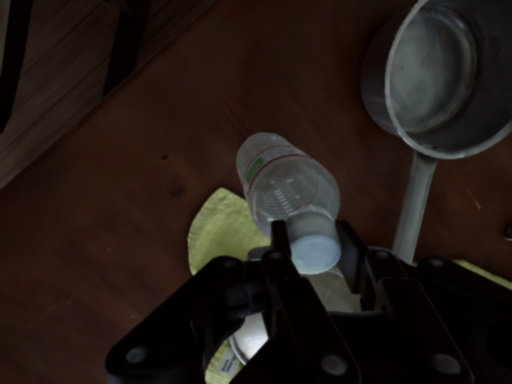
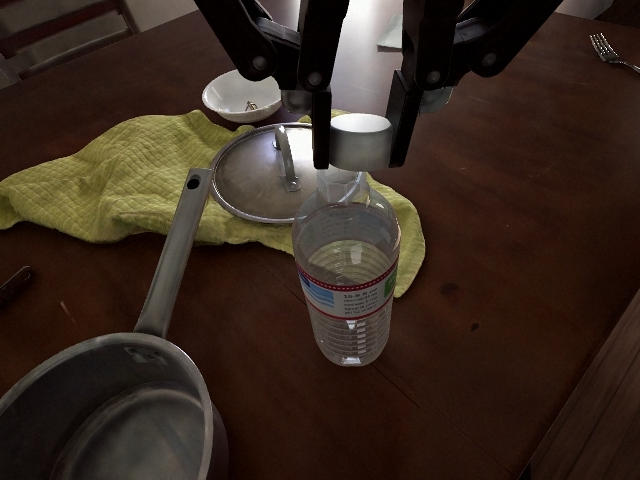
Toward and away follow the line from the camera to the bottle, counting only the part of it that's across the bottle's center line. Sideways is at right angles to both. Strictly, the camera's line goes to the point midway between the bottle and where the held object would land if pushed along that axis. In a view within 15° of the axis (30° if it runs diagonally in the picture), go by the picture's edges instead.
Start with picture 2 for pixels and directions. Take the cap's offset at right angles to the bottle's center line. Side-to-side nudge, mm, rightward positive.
-8.2 mm

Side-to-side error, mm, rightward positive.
8.2 mm

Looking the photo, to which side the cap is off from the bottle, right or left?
Right

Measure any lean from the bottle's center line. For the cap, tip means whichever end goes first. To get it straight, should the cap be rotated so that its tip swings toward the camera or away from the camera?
Away from the camera

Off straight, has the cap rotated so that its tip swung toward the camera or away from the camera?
Toward the camera

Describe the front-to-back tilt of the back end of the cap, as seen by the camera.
Leaning away from the camera

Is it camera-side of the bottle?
Yes.

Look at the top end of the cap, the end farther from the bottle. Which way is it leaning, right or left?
Right

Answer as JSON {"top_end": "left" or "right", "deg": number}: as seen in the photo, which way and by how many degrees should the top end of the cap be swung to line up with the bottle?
{"top_end": "left", "deg": 5}

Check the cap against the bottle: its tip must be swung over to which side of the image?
Right
